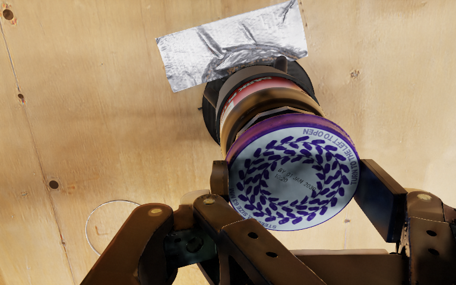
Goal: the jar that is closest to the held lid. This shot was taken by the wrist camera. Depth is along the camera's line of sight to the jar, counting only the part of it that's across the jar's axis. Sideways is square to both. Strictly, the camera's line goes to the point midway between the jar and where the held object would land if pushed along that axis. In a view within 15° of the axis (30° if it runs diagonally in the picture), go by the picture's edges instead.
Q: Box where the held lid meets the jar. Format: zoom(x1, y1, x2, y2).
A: zoom(190, 10, 430, 250)
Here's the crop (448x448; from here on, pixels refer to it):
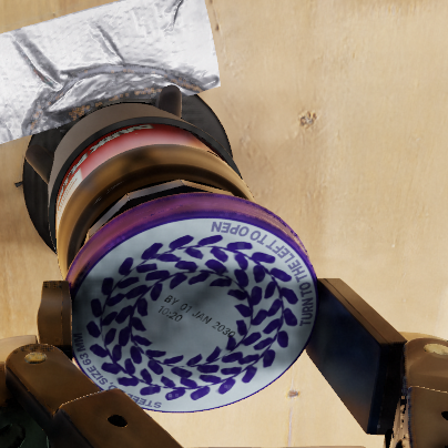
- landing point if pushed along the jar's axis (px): (175, 279)
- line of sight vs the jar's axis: 25.1°
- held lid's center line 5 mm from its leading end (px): (188, 314)
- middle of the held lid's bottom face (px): (185, 302)
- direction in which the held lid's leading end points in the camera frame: [-0.02, -0.53, 0.85]
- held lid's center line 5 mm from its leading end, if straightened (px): (189, 310)
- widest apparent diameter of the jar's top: 205 px
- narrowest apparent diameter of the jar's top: 185 px
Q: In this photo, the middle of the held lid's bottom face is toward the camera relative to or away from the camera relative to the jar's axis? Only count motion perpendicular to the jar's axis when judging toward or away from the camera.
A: toward
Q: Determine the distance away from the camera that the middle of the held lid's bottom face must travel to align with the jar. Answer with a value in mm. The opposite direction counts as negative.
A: 2
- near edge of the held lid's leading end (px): (137, 203)
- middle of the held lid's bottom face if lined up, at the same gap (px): (189, 309)
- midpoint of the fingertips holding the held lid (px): (183, 303)
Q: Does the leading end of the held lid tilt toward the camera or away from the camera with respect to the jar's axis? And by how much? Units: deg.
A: toward, 11.7°
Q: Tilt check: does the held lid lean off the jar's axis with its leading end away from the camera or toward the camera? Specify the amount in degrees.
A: toward, 11.7°
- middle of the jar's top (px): (178, 286)
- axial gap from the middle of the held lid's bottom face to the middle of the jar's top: 16 mm
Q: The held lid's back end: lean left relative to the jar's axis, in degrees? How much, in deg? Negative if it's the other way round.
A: 5.1
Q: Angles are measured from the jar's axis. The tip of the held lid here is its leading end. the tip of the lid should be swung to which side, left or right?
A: left
